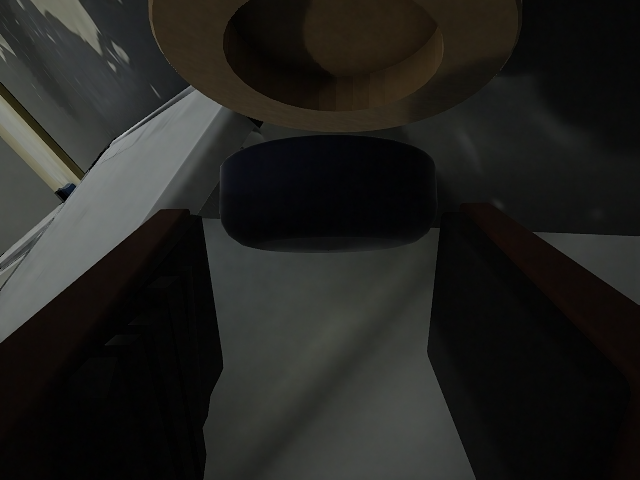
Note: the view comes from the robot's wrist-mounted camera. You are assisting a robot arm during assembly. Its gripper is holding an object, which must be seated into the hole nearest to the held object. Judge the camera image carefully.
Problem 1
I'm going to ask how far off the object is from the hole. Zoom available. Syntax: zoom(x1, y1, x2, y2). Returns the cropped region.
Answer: zoom(90, 0, 470, 380)
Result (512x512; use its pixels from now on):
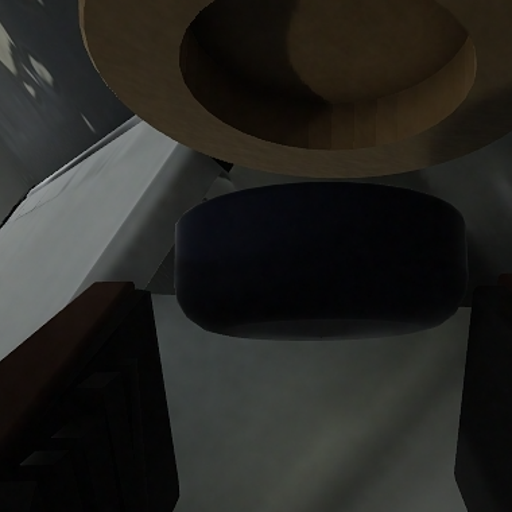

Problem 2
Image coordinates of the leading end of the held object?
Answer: [319, 230]

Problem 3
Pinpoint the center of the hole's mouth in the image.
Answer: [326, 82]

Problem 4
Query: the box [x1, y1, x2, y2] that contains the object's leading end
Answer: [175, 177, 463, 261]

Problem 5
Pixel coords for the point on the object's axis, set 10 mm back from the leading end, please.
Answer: [320, 312]

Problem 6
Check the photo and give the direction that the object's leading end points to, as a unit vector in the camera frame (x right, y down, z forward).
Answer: [-0.02, -0.99, 0.12]

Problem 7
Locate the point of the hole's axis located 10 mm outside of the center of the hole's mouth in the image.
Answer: [323, 158]

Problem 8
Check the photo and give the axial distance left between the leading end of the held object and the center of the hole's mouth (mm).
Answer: 18.2

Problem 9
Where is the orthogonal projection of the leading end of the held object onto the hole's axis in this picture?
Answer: [320, 224]

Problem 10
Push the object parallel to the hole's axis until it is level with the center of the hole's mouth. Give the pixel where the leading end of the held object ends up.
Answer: [325, 91]

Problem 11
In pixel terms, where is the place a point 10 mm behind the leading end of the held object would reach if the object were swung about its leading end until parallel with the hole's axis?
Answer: [316, 311]

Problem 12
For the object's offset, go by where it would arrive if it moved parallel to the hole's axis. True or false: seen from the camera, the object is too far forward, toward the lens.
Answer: False

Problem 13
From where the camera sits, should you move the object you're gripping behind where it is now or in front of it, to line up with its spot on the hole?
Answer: In front

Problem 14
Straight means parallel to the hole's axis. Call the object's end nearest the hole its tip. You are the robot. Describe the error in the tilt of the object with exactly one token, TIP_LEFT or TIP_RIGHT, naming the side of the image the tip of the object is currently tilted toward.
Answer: TIP_LEFT

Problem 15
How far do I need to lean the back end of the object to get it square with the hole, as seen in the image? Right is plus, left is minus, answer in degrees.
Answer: -3°

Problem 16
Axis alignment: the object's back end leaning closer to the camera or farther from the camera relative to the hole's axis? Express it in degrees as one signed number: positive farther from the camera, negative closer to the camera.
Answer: 3
